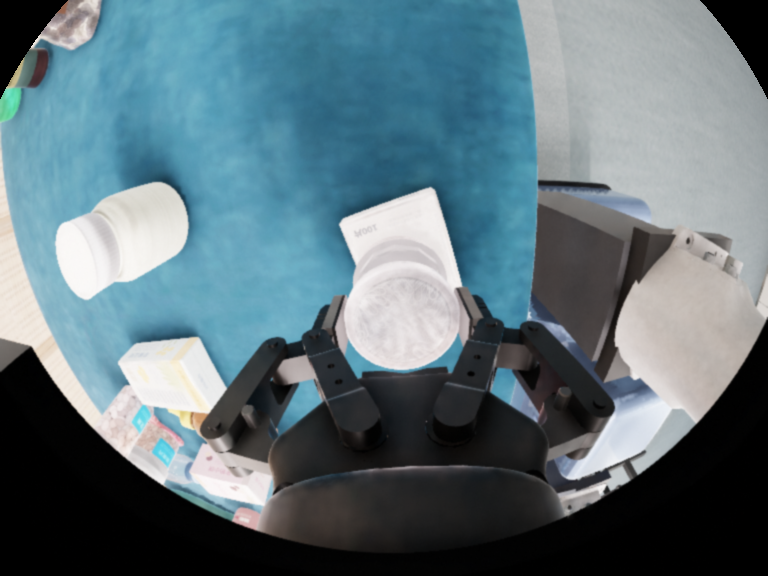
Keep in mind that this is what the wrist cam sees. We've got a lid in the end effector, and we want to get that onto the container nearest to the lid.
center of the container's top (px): (400, 290)
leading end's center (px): (402, 315)
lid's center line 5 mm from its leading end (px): (402, 319)
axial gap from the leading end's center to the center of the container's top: 25 mm
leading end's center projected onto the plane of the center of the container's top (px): (400, 294)
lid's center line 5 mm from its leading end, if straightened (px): (402, 319)

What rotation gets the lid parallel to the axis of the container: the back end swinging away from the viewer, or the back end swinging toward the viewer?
away

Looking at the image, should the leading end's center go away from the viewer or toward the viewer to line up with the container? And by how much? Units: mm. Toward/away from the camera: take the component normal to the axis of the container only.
toward, 3 mm

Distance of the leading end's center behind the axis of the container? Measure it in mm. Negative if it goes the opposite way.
3
